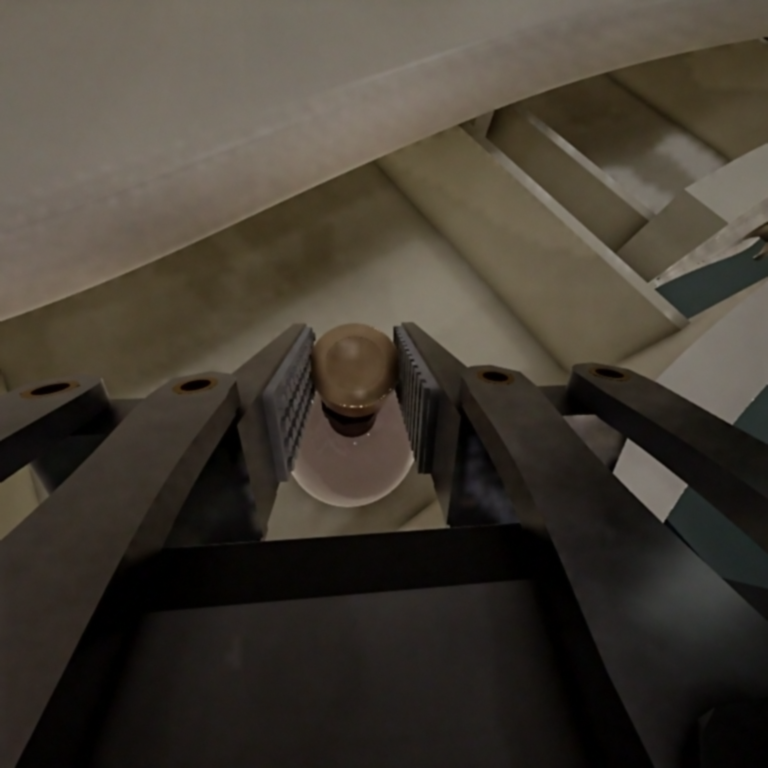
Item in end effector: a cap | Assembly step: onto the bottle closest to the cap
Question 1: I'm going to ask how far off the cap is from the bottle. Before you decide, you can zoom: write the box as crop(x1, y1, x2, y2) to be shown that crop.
crop(280, 310, 440, 470)
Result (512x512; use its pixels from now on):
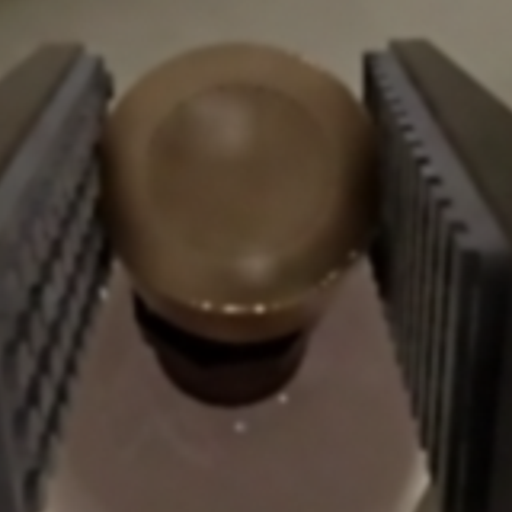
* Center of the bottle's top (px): (228, 268)
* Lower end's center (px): (243, 217)
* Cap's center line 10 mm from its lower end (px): (241, 185)
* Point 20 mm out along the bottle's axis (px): (226, 198)
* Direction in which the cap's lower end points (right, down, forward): [-0.07, 0.31, 0.95]
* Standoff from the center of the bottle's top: 3 mm
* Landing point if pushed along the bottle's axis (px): (243, 228)
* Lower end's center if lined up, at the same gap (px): (228, 258)
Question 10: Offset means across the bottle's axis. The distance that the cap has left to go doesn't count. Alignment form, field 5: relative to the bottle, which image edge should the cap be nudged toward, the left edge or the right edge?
Left edge
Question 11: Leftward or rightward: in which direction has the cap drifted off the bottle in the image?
Rightward
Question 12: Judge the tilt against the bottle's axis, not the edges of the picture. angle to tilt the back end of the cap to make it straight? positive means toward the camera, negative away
-3°
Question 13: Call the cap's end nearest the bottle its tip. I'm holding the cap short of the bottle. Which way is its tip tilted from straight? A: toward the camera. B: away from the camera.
B
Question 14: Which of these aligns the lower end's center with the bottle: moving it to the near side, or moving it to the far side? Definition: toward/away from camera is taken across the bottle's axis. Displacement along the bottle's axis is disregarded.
Near side
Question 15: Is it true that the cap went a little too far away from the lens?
Yes
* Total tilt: 3°
